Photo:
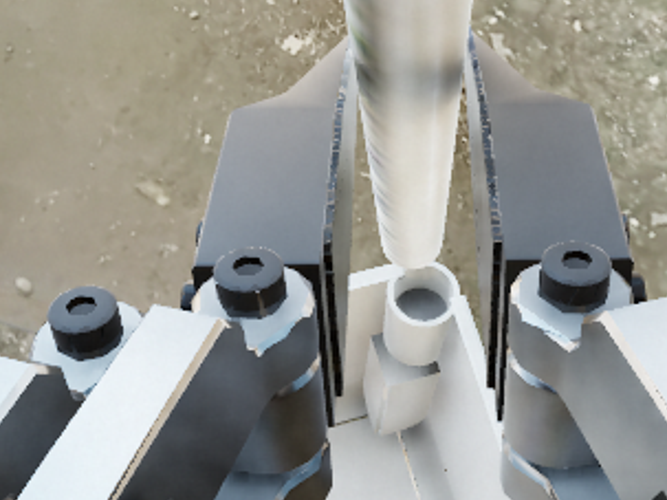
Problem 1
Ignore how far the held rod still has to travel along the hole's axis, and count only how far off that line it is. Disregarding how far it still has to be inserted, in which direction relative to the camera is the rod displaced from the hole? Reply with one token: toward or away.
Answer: away
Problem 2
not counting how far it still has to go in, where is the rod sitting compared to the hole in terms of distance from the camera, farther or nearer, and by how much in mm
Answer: farther, 4 mm
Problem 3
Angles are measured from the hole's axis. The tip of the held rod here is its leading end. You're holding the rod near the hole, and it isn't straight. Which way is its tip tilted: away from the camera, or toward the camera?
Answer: away
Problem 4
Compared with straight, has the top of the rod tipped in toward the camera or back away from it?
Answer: It has tipped 14 degrees in toward the camera.
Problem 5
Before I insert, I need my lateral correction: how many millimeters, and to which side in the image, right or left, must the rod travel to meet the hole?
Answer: 5 mm, right
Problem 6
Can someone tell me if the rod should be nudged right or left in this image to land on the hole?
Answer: It should be nudged right.
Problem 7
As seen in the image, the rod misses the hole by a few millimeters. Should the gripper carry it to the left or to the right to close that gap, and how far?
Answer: To the right, 5 mm
